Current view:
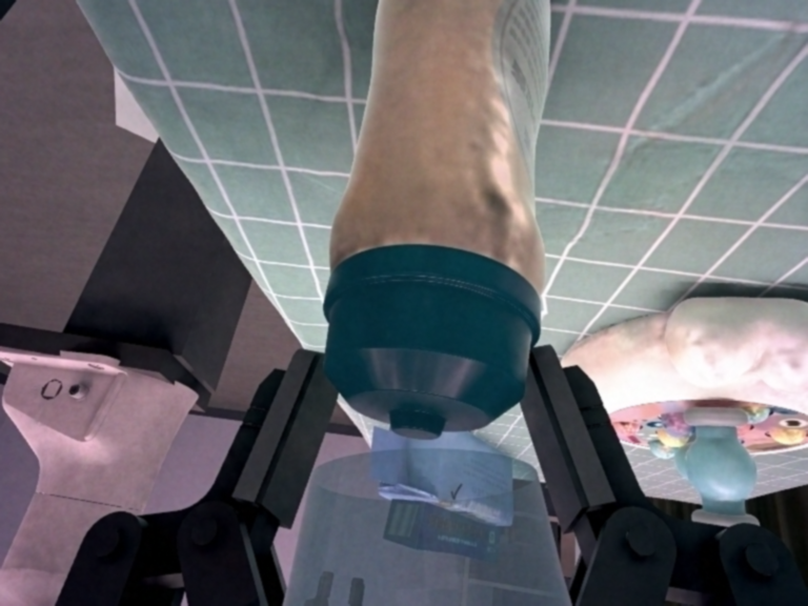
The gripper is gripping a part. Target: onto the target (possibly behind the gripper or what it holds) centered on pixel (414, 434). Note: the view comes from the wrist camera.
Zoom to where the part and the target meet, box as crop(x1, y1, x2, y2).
crop(260, 296, 570, 606)
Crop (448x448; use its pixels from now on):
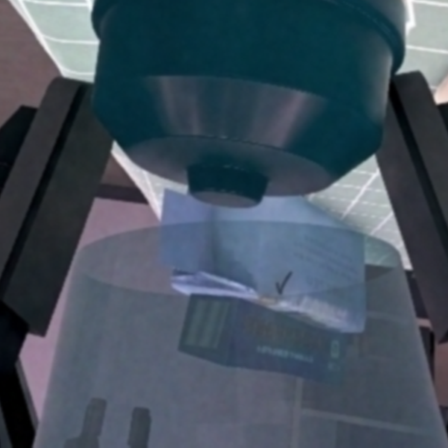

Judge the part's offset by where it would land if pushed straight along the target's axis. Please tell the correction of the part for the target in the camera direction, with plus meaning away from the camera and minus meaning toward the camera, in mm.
-9.4 mm

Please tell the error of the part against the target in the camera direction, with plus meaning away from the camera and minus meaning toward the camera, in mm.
+9.4 mm

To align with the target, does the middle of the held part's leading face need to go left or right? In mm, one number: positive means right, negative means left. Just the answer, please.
-3.1

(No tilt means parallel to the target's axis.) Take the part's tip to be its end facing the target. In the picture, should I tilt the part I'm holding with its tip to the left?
No

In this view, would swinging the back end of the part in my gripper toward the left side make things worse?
No

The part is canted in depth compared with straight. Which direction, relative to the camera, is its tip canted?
Away from the camera
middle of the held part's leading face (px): (236, 265)
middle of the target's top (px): (223, 200)
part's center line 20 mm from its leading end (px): (239, 420)
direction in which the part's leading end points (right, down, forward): [0.00, -0.85, 0.52]
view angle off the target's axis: 78°
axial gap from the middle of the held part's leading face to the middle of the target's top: 7.2 mm
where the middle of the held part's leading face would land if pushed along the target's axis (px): (242, 216)
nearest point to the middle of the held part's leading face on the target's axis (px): (216, 252)
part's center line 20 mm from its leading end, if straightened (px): (216, 418)
